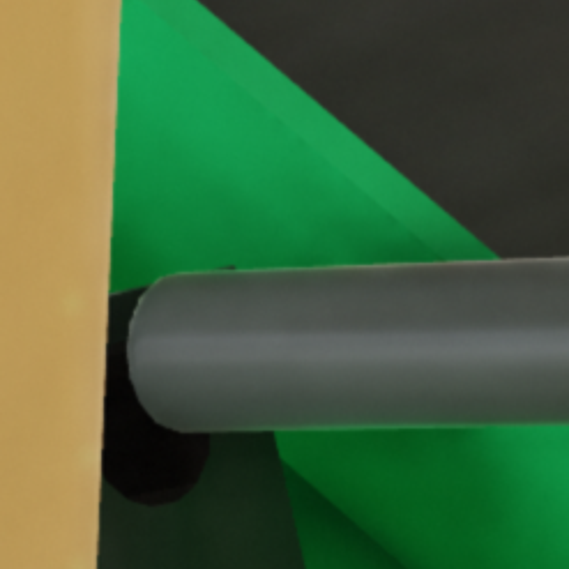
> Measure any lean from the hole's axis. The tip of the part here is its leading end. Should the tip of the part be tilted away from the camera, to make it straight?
Yes
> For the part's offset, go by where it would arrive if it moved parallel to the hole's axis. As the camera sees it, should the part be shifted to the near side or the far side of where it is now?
the far side
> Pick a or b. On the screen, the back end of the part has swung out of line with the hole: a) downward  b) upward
a
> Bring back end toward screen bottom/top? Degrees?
Toward screen top, 9°
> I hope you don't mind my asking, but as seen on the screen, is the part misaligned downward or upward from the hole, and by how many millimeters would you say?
Upward, 6.4 mm
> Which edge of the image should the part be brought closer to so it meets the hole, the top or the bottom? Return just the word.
bottom
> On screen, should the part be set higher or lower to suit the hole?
lower
